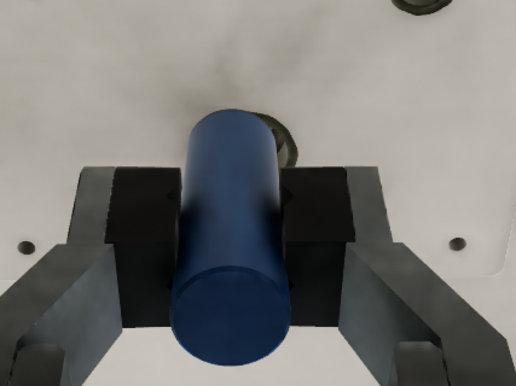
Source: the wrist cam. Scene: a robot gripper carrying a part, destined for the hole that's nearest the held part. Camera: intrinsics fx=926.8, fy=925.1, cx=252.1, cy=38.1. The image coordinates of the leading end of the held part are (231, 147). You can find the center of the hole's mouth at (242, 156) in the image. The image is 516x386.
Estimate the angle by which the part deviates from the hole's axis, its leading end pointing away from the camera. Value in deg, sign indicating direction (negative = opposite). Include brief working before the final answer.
Leading end at (231, 147)
30 mm back along its center line: (231, 239)
If it were straight, that would be at (232, 267)
The difference has a component of 25.5 px nearer to the camera
At about 4.93 px/mm, that's 25.5 / 4.93 = 5.2 mm
Its tail end leans asin(5.2 / 30) = 10° that way, so its leading end points further from the camera
=> 10
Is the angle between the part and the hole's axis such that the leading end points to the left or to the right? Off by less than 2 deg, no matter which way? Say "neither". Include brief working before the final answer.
Leading end at (231, 147)
30 mm back along its center line: (231, 239)
If it were straight, that would be at (232, 267)
The difference has a component of 0.5 px to the left
At about 6.62 px/mm, that's 0.5 / 6.62 = 0.1 mm
Its tail end leans asin(0.1 / 30) = 0° that way
=> neither
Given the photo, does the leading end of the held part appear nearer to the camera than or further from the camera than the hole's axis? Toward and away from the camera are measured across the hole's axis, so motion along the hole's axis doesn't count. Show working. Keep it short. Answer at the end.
Leading end at (231, 147), hole at (242, 156)
Gap along the axis ≈ 11.0 mm
Pushed straight in, it lands at (231, 112)
Its miss has a component of 43.9 px nearer to the camera
Scale that way ≈ 4.18 px/mm
Offset = 43.9 / 4.18 = 10.5 mm
=> Nearer
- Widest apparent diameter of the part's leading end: 89 px
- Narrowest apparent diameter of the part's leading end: 79 px
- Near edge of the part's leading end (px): (231, 107)
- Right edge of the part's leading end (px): (275, 147)
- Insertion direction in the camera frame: [-0.02, -0.51, 0.86]
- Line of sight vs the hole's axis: 38 deg
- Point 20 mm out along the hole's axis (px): (244, 225)
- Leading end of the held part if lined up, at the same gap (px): (243, 192)
